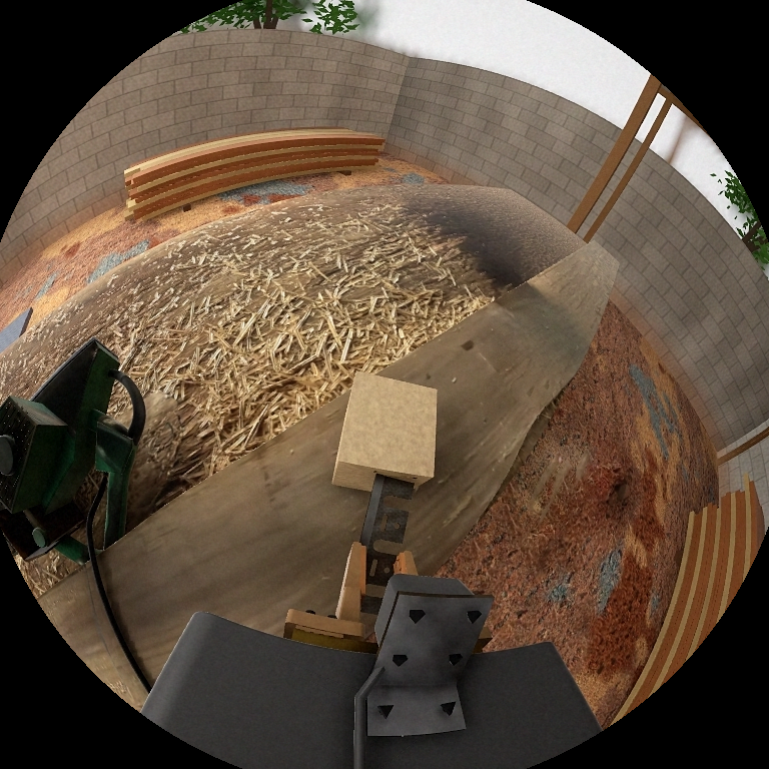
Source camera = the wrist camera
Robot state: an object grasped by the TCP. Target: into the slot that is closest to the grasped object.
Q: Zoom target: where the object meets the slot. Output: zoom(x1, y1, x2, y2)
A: zoom(320, 450, 520, 650)
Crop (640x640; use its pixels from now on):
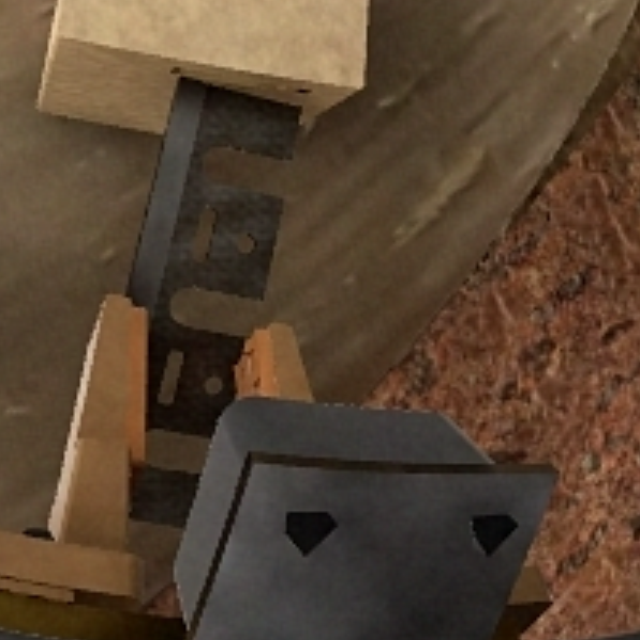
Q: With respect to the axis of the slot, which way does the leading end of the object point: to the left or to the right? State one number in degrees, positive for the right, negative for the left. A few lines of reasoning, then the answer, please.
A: Leading end at [240, 92]
50 mm back along its center line: [182, 347]
If it were straight, that would be at [209, 352]
The difference has a component of 26.7 px to the left
At about 5.69 px/mm, that's 26.7 / 5.69 = 4.7 mm
Its tail end leans asin(4.7 / 50) = 5° that way, so its leading end points to the right
So: 5
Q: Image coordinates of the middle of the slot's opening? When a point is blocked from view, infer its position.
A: [241, 82]
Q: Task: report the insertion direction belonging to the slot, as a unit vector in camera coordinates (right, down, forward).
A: [0.12, -0.83, 0.55]
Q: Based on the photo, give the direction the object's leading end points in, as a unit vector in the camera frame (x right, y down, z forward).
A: [0.21, -0.82, 0.53]
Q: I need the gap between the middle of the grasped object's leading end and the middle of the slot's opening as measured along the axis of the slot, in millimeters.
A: 1.2
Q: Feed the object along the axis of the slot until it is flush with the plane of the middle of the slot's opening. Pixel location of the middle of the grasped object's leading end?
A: [240, 86]
